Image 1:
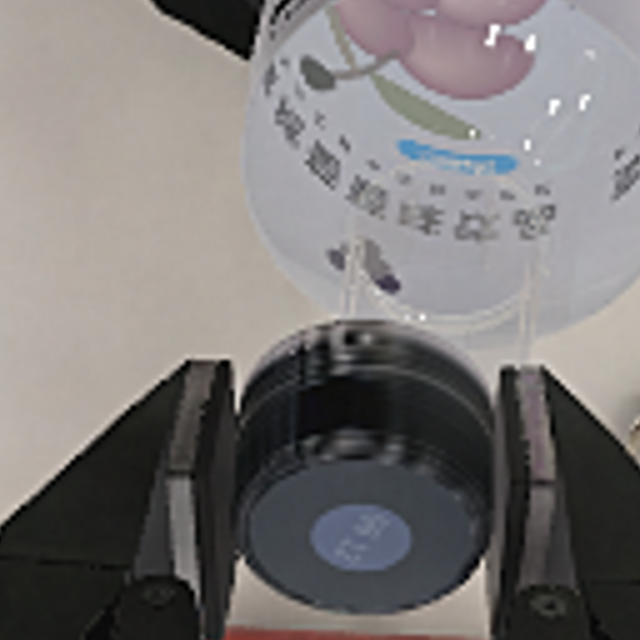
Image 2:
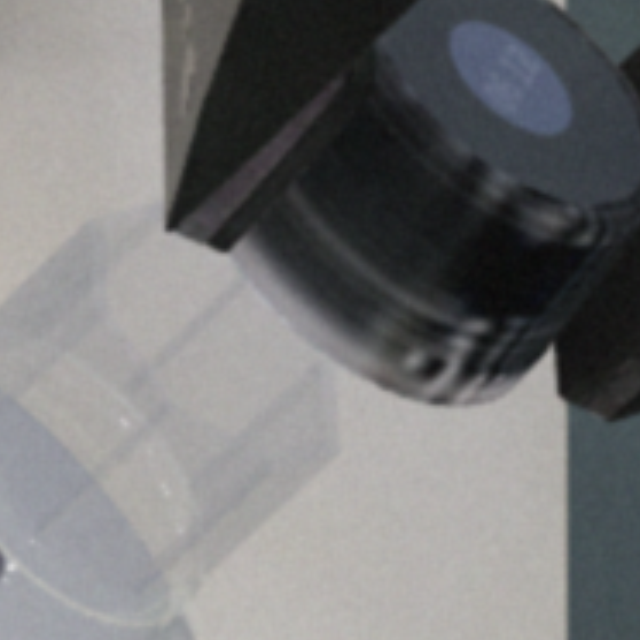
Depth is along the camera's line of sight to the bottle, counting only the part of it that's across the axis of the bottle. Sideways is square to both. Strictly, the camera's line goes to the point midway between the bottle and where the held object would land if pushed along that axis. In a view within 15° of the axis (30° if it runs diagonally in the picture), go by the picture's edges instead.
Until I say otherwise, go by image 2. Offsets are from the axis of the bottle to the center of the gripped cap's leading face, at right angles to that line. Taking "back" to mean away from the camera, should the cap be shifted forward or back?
forward
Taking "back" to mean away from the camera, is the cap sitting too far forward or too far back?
too far back
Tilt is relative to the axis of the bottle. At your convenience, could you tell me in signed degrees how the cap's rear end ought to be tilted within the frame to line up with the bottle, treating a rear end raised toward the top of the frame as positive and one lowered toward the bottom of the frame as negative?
-5°
